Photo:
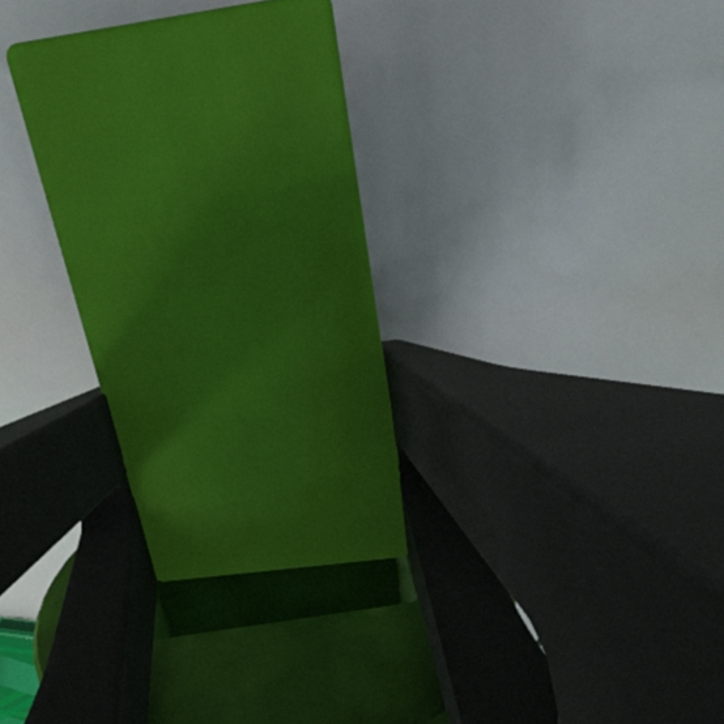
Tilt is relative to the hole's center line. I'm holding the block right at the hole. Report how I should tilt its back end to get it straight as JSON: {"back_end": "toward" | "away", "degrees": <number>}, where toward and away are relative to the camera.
{"back_end": "toward", "degrees": 5}
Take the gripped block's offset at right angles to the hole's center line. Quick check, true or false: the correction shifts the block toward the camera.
False
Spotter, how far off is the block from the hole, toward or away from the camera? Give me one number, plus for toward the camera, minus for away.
+4.9 mm
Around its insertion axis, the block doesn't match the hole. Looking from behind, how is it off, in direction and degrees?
Clockwise by 3°
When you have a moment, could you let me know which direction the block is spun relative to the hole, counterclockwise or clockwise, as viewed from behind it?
Clockwise
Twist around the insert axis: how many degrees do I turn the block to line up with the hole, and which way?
3°, counterclockwise
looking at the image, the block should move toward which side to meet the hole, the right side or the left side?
the left side
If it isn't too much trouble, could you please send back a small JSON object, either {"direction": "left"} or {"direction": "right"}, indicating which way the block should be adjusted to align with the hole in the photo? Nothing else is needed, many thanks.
{"direction": "left"}
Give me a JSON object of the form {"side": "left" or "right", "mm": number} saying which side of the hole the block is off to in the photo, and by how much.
{"side": "right", "mm": 2.6}
